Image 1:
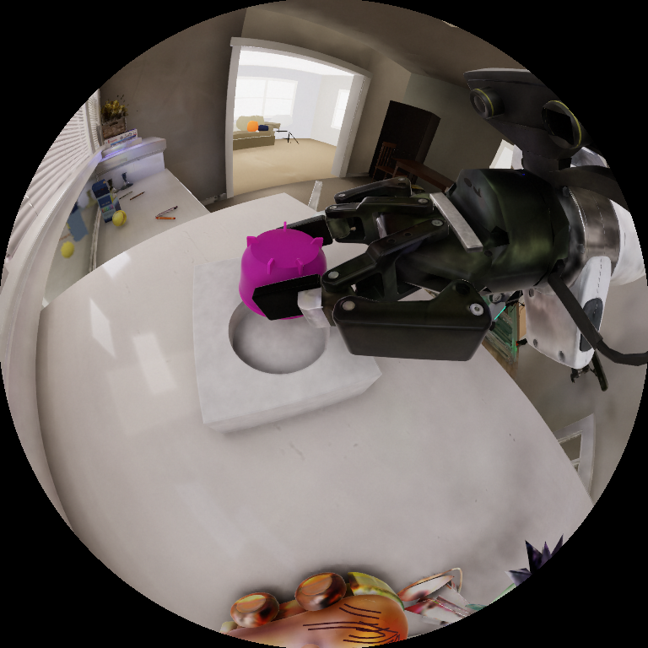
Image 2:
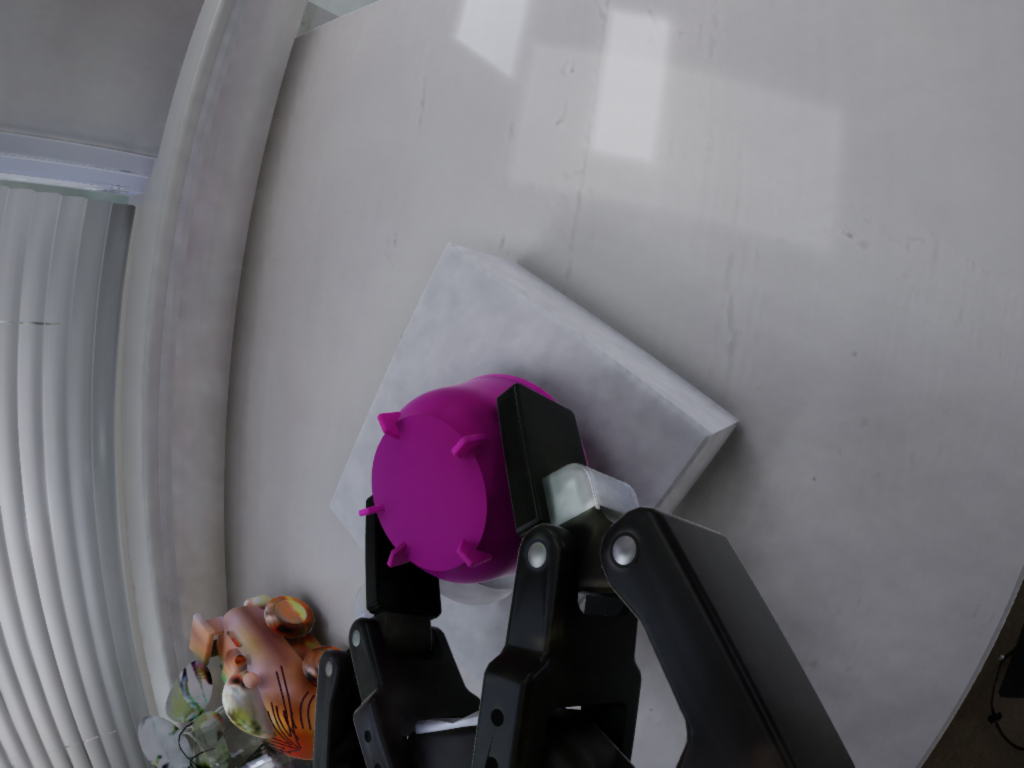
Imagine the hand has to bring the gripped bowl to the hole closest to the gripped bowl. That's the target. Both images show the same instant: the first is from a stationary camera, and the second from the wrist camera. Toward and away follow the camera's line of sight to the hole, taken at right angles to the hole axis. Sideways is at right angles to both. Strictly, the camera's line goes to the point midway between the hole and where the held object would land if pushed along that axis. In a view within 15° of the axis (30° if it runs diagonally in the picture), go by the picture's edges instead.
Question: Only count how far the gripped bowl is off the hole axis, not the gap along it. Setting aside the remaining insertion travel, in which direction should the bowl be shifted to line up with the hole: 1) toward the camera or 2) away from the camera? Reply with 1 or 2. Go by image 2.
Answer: 2
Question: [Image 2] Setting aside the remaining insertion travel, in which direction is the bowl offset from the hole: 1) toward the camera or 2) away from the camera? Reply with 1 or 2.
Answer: 1
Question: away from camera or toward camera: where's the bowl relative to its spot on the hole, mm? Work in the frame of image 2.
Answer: toward camera, 27.9 mm
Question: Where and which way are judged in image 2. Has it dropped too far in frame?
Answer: No
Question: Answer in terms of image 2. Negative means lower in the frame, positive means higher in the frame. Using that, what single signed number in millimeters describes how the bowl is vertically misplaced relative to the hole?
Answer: +8.1 mm
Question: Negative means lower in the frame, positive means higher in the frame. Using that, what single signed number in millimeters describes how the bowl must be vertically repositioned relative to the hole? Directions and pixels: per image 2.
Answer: -8.1 mm
